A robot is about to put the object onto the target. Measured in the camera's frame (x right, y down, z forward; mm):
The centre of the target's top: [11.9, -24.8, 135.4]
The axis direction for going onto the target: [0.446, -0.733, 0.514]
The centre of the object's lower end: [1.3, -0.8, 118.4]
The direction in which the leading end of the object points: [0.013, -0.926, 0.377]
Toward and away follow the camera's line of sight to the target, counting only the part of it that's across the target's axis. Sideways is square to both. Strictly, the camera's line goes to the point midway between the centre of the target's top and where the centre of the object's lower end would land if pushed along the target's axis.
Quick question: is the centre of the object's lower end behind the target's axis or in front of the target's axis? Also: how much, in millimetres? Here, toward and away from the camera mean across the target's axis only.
1.2 mm in front
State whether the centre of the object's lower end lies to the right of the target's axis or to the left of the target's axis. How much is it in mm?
3.4 mm right
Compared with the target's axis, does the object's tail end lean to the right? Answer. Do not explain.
Yes
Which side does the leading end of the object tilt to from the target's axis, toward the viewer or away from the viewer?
Toward
